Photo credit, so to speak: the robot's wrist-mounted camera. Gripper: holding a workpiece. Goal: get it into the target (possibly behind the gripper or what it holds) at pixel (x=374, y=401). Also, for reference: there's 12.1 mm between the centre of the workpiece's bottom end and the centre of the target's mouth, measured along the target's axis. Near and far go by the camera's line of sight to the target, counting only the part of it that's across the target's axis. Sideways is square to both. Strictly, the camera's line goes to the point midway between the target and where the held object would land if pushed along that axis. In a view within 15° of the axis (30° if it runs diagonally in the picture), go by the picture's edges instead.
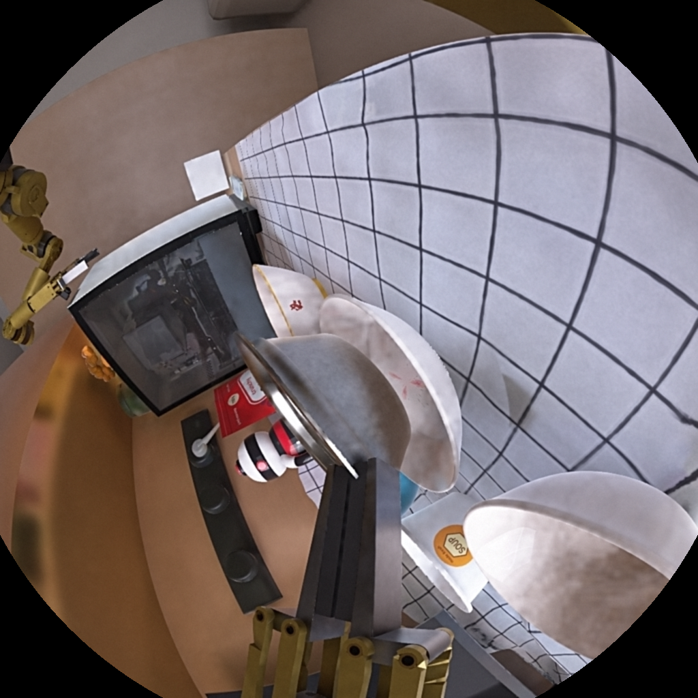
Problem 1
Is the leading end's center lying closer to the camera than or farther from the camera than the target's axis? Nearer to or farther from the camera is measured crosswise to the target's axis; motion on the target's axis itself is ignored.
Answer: closer
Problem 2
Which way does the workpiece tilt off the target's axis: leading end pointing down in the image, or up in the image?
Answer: up
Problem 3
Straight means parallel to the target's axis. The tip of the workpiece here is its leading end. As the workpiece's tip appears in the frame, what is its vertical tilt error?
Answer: Tip tilted up
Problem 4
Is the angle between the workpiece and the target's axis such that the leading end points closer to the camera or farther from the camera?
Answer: farther
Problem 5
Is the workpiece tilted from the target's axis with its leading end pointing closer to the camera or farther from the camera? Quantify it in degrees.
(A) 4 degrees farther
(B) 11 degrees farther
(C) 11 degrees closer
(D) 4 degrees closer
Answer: A
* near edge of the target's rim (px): [420, 378]
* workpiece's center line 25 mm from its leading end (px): [335, 411]
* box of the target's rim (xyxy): [320, 299, 453, 490]
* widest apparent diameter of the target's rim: 221 px
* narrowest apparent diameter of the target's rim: 74 px
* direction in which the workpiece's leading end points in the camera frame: [0.75, -0.54, 0.39]
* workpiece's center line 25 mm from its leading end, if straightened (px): [332, 407]
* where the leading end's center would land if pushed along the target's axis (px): [374, 383]
